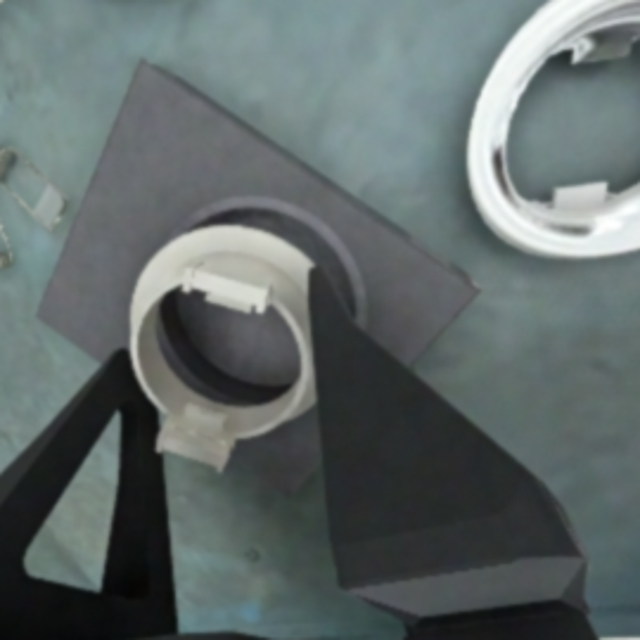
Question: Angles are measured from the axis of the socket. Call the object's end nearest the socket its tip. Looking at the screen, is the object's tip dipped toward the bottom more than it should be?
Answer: No
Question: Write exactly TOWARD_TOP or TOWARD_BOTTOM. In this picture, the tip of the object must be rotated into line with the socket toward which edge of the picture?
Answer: TOWARD_BOTTOM
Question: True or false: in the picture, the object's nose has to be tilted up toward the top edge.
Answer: False
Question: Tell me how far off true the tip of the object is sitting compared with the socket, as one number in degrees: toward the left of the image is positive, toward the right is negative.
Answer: 4°
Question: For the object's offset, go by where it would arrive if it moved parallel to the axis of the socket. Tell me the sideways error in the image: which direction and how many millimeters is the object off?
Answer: Left, 1.4 mm
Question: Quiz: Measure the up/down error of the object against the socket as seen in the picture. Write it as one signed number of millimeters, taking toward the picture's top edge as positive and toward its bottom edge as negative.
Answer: -2.3 mm
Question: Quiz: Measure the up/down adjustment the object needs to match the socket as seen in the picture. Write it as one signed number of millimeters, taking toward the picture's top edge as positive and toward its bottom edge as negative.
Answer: +2.3 mm
